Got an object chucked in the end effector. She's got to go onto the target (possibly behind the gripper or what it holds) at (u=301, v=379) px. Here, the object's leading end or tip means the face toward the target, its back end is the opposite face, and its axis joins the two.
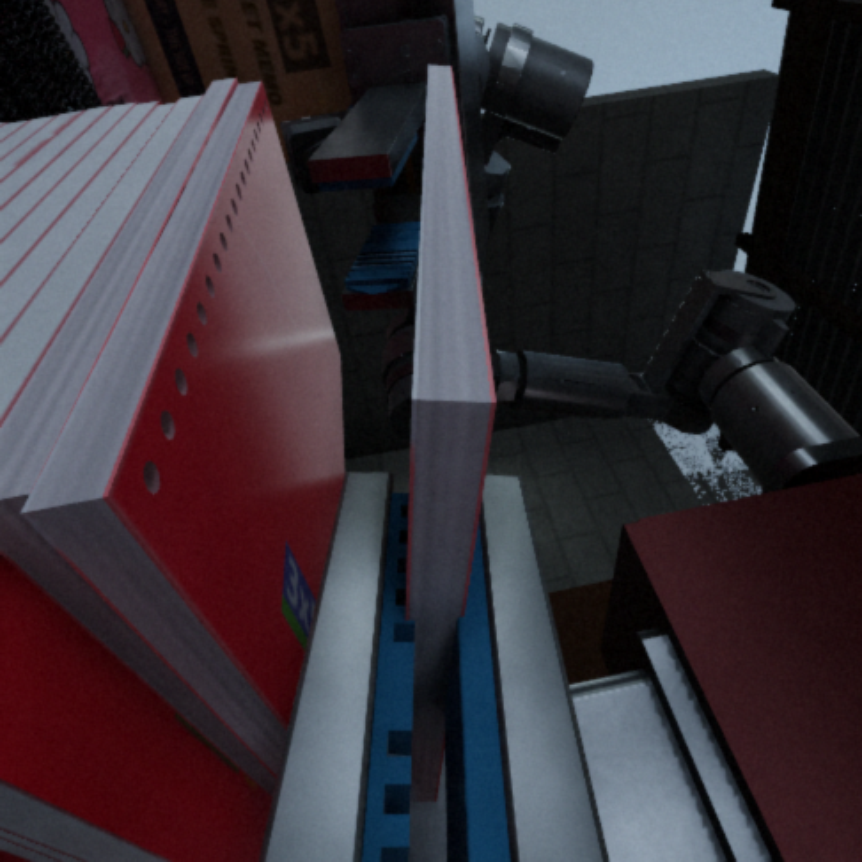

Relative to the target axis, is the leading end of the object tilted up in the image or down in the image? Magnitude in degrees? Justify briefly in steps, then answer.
Leading end at (417, 354)
10 mm back along its center line: (467, 356)
If it were straight, that would be at (466, 345)
The difference has a component of 11.1 px down in the image
At about 5.06 px/mm, that's 11.1 / 5.06 = 2.2 mm
Its back end leans asin(2.2 / 10) = 13° that way, so its leading end points up in the image
So: Up, 13°
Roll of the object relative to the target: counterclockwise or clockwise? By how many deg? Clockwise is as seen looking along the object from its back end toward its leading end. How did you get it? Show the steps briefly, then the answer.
Across its leading end, its midline runs from (412, 492) to (424, 137)
Matched to the target, that would run from (412, 489) to (424, 139)
So it's rolled about 1° clockwise
So: Clockwise, 1°
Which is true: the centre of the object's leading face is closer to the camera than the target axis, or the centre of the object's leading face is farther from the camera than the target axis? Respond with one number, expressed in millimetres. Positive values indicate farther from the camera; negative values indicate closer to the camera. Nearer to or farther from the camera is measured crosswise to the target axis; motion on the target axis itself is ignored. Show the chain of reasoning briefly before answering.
Leading end at (417, 354), target at (301, 379)
Gap along the axis ≈ 23.3 mm
Pushed straight on, it lands at (299, 376)
Its miss has a component of 1.1 px closer to the camera
Scale that way ≈ 0.97 px/mm
Offset = 1.1 / 0.97 = 1.1 mm
So: -1.1
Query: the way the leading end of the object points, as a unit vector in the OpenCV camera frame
[-1.00, -0.04, -0.06]
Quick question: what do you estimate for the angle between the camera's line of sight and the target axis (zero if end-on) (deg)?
79°
